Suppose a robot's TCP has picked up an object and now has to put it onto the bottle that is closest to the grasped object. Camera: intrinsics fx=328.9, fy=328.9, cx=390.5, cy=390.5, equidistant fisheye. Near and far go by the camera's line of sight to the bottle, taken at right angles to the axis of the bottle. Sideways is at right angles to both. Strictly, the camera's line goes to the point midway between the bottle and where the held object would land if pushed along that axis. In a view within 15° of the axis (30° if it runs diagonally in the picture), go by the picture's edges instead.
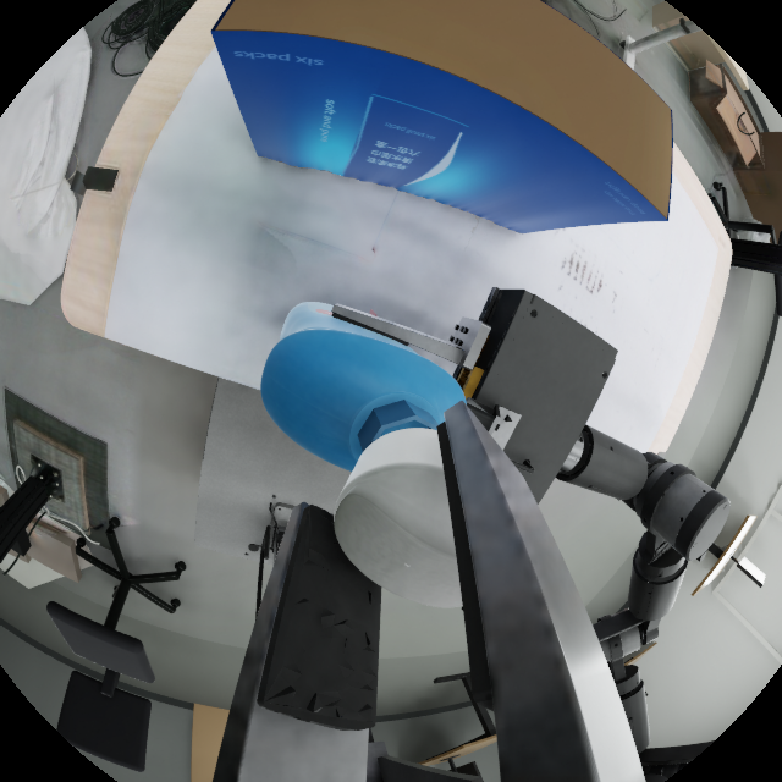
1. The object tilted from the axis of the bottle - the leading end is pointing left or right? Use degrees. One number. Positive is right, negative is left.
19

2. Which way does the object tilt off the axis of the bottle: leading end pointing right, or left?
right

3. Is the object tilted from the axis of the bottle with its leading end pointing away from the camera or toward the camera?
away

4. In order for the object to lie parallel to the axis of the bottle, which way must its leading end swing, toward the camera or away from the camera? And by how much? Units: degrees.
toward, 10 degrees

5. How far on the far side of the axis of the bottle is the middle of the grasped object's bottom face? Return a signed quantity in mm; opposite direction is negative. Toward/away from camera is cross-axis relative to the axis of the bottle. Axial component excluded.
-5.8

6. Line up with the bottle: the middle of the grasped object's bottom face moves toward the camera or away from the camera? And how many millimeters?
away, 5.8 mm

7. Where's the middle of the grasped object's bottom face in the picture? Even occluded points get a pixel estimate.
[419, 487]

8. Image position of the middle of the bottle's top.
[406, 455]

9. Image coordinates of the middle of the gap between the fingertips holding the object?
[405, 501]

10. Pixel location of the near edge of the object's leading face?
[394, 431]

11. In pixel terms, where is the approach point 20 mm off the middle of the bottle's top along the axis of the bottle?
[428, 495]

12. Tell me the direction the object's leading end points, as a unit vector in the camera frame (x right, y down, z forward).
[0.15, -0.32, 0.93]

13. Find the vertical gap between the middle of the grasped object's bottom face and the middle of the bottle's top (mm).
22.3 mm

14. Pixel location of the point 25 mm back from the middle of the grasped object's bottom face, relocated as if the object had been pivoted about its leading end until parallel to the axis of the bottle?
[460, 566]

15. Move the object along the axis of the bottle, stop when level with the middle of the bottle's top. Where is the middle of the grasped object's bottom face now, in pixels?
[396, 443]
